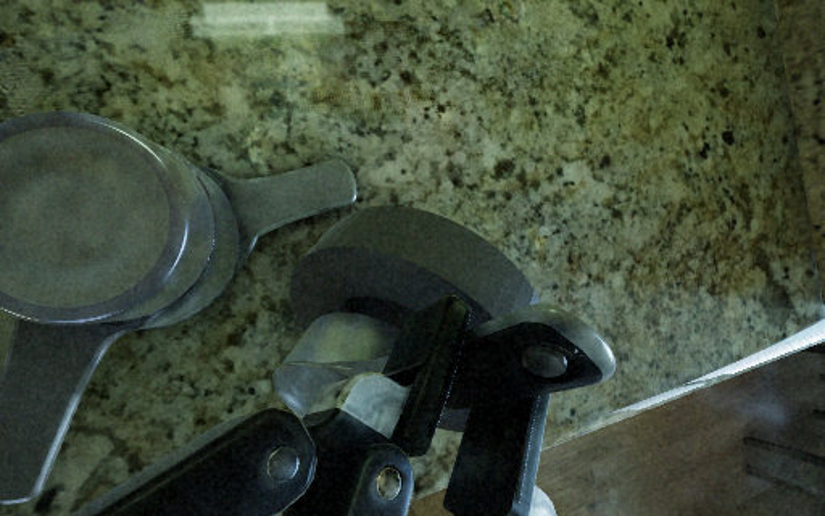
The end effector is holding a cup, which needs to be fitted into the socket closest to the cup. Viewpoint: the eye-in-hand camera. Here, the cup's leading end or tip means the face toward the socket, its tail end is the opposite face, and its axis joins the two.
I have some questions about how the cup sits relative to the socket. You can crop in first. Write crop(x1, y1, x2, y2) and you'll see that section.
crop(220, 150, 520, 450)
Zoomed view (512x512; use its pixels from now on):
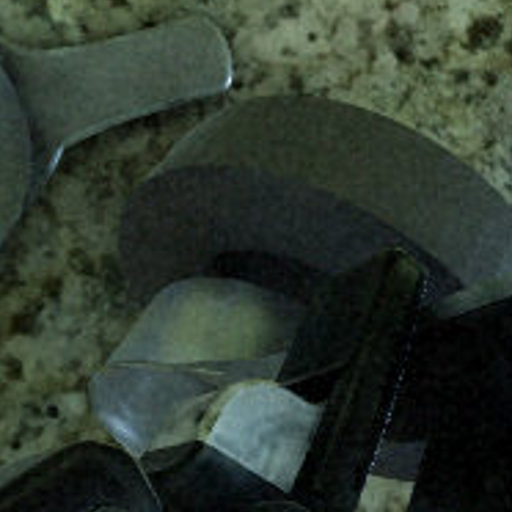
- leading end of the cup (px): (259, 348)
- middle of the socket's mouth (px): (302, 346)
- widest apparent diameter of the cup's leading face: 230 px
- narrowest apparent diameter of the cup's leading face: 112 px
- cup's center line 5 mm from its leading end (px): (251, 366)
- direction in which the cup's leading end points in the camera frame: [0.32, -0.67, 0.67]
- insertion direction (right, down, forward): [0.44, -0.62, 0.65]
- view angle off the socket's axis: 61°
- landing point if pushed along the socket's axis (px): (272, 328)

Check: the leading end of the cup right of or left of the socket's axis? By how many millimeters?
8 mm left

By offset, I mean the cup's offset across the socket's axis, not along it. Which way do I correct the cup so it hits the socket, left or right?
right

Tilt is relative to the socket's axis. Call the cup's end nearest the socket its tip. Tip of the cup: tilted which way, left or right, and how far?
7° to the left

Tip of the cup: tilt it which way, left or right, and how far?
7° to the right
